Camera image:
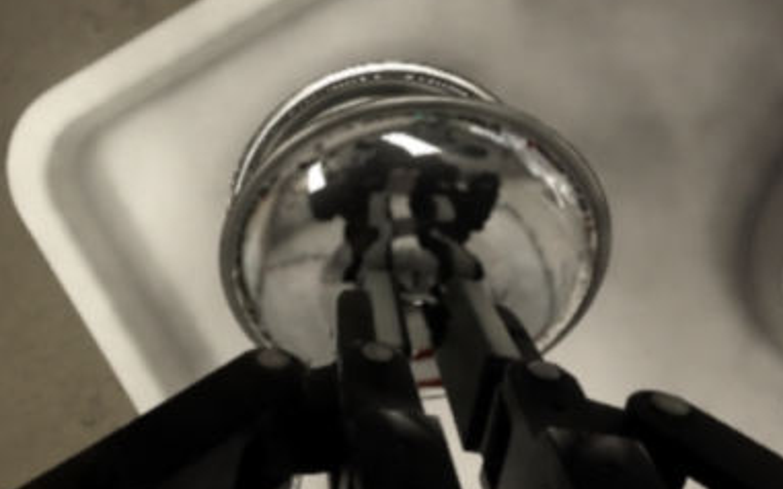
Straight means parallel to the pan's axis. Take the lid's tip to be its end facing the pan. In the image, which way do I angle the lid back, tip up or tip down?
Tip down
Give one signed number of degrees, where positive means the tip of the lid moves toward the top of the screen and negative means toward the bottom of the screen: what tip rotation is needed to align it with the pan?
-24.3
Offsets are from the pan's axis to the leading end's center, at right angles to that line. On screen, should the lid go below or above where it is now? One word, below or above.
above
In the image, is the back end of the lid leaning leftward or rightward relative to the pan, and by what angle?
Rightward, 2.7°
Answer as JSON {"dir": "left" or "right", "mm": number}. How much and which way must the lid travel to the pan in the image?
{"dir": "left", "mm": 3.5}
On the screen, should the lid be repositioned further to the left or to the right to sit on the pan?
It should be repositioned further to the left.
